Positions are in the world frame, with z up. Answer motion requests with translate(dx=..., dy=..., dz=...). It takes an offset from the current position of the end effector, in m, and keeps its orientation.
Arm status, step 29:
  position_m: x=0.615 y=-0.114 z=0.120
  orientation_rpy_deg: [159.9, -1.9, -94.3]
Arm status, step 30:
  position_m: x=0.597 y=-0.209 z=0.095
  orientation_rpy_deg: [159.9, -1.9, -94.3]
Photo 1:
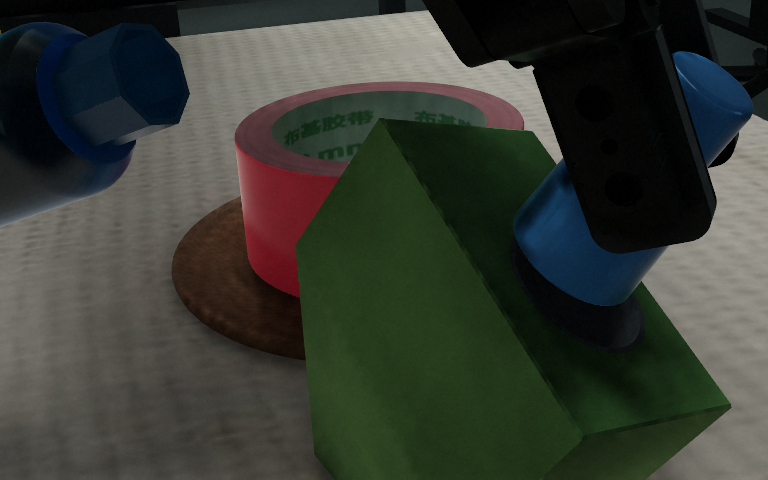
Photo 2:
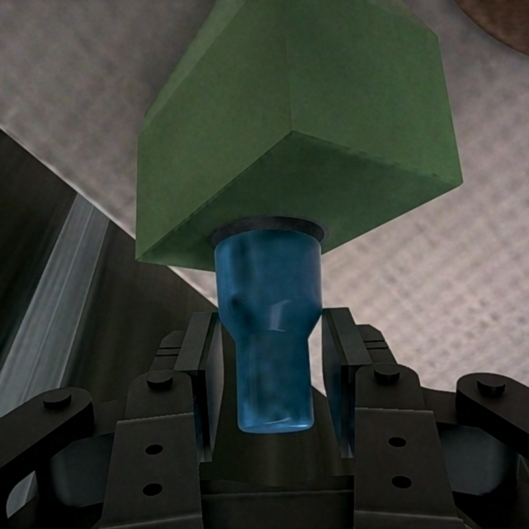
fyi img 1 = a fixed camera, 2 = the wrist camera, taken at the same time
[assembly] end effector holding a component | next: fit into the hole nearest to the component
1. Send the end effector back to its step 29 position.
translate(dx=0.018, dy=0.095, dz=0.025)
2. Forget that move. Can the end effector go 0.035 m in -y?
translate(dx=0.000, dy=-0.035, dz=0.000)
